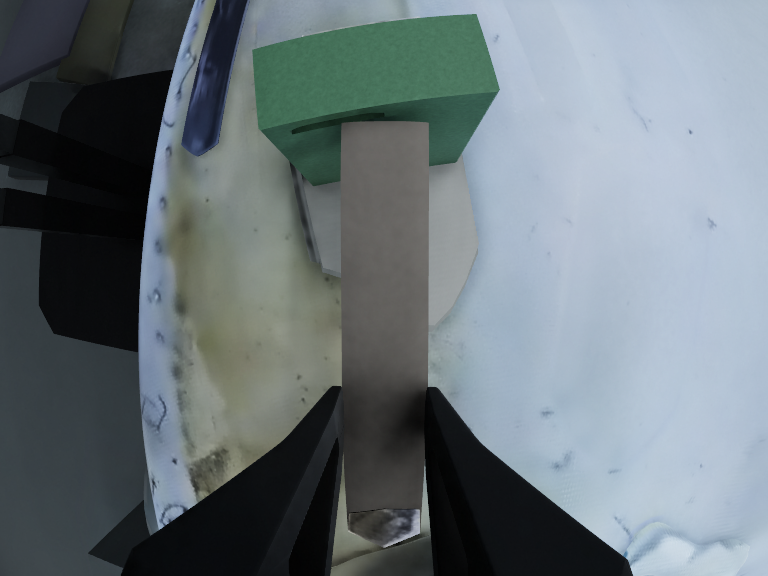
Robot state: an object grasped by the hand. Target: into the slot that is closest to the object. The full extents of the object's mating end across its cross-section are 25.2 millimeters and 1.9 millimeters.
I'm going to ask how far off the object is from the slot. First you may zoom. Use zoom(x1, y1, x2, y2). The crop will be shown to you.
zoom(150, 70, 560, 480)
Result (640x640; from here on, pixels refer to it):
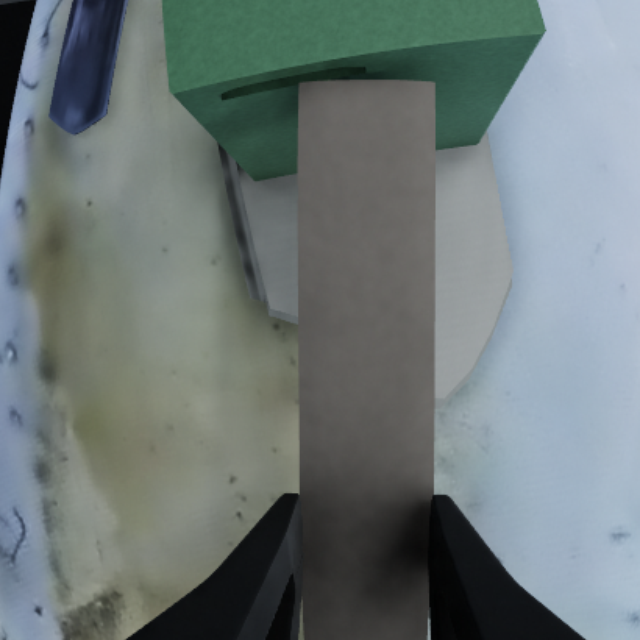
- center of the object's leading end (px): (366, 81)
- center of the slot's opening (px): (291, 81)
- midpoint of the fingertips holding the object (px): (365, 519)
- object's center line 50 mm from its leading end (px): (366, 352)
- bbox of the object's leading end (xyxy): [299, 79, 434, 84]
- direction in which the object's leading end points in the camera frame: [0.00, -1.00, -0.06]
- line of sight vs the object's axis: 69.2°
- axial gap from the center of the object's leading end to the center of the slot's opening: 2.9 mm
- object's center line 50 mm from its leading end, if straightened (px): (414, 348)
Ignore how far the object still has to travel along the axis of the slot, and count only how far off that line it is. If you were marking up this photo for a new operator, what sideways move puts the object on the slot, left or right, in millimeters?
Left, 13.8 mm
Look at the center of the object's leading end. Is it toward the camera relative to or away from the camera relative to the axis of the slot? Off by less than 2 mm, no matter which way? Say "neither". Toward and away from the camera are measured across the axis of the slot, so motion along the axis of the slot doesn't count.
neither
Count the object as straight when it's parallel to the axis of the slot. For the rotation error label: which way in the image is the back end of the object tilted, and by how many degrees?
Left, 9.7°
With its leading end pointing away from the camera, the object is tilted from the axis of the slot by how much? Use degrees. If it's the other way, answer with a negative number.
-1.1
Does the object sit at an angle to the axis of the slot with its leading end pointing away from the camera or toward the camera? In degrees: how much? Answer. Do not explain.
toward, 1.1°
